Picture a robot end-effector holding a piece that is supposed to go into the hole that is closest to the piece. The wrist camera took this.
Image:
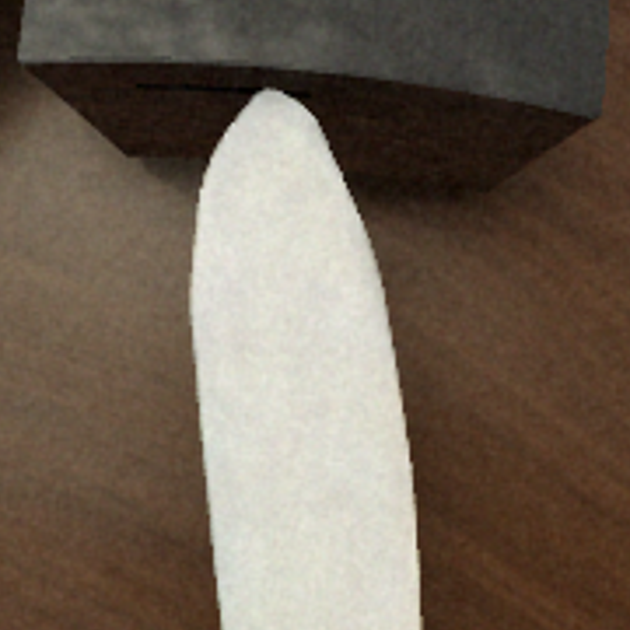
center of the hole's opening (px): x=222, y=89
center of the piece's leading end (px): x=270, y=90
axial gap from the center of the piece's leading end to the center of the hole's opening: 2.2 mm
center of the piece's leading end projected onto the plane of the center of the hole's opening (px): x=272, y=73
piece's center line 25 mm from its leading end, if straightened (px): x=250, y=284
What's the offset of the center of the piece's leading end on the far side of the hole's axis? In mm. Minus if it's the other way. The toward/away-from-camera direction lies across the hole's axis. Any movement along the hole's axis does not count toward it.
-9.9
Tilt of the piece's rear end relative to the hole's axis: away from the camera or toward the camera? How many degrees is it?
1.2° toward
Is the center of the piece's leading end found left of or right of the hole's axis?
right
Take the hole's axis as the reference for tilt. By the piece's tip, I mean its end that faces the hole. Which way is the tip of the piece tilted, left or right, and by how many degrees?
Left, 9.2 degrees
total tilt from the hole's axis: 9.2°
